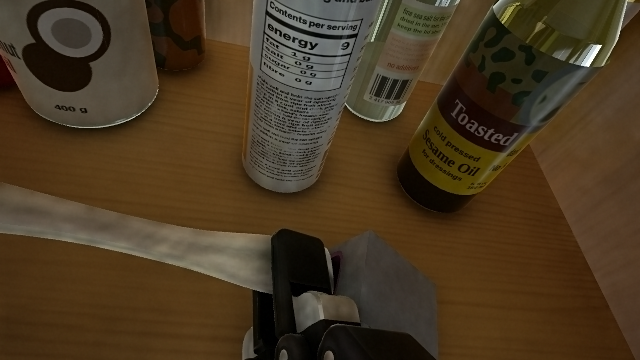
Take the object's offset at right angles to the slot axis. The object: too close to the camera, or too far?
Too close

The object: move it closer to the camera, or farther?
Farther

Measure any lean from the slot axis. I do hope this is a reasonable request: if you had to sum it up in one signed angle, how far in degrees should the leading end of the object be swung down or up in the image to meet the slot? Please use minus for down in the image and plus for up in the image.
-21°

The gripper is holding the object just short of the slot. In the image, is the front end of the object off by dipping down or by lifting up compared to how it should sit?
up

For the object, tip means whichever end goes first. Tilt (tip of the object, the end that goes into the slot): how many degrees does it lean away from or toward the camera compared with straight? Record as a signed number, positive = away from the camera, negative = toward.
11°

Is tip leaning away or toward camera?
away

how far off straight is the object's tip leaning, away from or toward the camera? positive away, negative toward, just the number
+11°
